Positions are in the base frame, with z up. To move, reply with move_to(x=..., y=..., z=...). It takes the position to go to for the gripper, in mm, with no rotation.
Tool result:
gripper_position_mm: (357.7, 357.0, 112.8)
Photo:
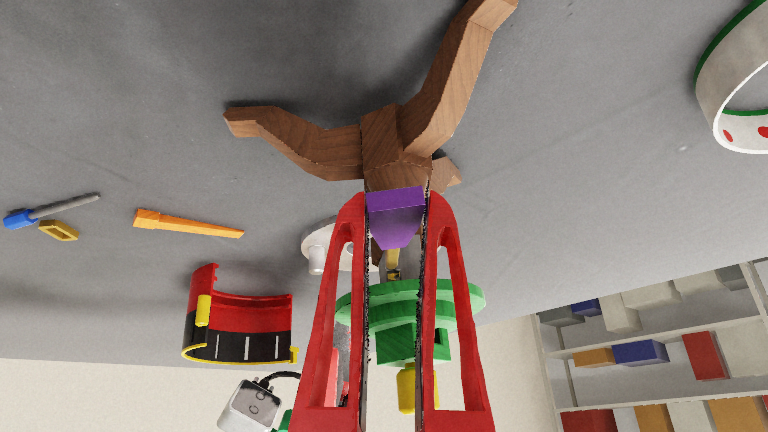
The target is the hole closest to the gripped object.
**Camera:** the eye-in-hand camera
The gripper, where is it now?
(357.7, 357.0, 112.8)
